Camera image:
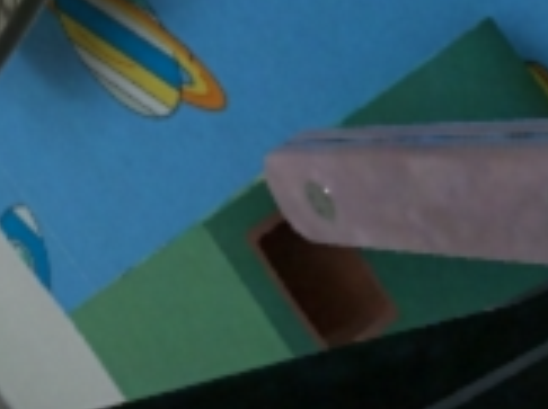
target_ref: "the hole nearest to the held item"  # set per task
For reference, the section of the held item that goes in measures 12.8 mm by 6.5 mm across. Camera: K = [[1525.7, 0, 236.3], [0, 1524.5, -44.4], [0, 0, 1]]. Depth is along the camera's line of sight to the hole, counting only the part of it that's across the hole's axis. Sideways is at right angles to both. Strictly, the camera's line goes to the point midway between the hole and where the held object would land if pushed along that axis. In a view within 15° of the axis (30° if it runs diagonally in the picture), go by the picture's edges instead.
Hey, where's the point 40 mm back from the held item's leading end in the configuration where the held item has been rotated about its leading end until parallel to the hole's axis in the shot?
(454, 80)

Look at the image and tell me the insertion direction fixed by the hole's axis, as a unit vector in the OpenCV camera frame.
[-0.38, 0.39, 0.83]

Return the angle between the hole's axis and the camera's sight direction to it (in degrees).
29°

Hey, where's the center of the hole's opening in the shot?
(323, 275)

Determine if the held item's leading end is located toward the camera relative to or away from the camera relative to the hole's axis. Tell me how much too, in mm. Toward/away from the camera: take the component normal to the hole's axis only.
Toward, 3 mm

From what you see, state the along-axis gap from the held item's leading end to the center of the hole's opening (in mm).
9 mm

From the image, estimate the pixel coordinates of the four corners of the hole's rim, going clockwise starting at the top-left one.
(253, 242), (314, 196), (392, 307), (333, 356)

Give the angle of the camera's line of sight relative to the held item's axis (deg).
29°

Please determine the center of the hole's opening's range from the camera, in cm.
20.1 cm

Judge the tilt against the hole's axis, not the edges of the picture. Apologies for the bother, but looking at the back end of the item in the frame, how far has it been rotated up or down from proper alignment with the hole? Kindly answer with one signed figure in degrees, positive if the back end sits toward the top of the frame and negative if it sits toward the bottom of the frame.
-16°

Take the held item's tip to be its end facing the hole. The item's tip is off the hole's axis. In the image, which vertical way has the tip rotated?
Up

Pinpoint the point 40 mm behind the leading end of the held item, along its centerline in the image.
(481, 189)

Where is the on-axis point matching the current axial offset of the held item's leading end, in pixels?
(354, 259)

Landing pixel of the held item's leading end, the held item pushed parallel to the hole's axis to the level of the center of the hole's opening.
(262, 204)

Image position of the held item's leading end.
(291, 185)
